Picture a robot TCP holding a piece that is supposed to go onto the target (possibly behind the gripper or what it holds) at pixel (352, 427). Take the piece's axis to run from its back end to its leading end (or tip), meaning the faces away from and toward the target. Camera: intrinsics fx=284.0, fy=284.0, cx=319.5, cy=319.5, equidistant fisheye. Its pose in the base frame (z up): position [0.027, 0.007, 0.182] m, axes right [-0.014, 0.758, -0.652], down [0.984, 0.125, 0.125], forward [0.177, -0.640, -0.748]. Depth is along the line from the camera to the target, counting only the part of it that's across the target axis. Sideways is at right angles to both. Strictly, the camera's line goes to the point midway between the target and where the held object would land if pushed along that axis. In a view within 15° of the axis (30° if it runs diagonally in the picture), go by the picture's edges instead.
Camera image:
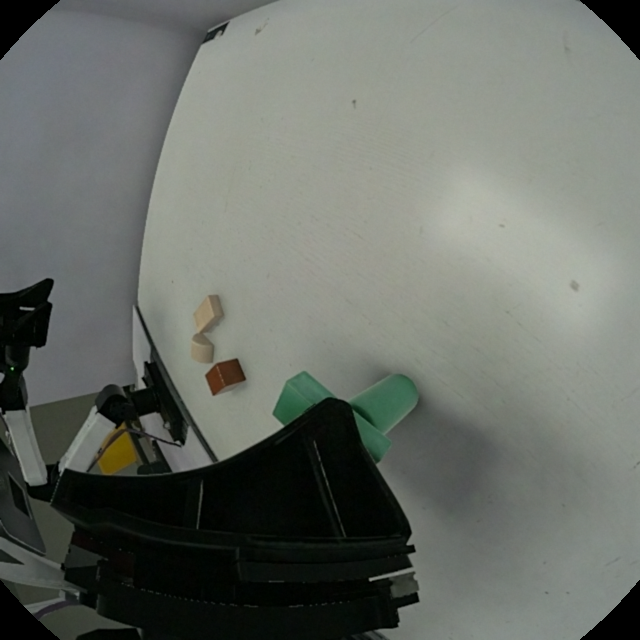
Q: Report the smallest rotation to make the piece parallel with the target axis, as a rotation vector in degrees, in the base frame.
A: [6, -6, 0]
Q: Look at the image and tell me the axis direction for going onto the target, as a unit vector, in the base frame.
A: [0.00, 0.00, -1.00]
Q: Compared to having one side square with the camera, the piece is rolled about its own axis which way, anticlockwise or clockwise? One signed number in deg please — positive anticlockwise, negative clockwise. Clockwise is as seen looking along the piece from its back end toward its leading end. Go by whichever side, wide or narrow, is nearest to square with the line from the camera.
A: +8
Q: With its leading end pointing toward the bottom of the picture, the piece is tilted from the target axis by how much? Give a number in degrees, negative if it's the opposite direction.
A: -8
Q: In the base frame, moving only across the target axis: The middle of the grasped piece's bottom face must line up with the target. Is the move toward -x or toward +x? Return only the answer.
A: +x
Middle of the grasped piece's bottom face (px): [336, 421]
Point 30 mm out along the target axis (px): [318, 451]
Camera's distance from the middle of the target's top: 16.6 cm
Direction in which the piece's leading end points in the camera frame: [0.57, -0.24, 0.79]
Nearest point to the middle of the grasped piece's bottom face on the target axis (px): [343, 434]
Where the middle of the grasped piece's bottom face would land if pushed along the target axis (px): [346, 414]
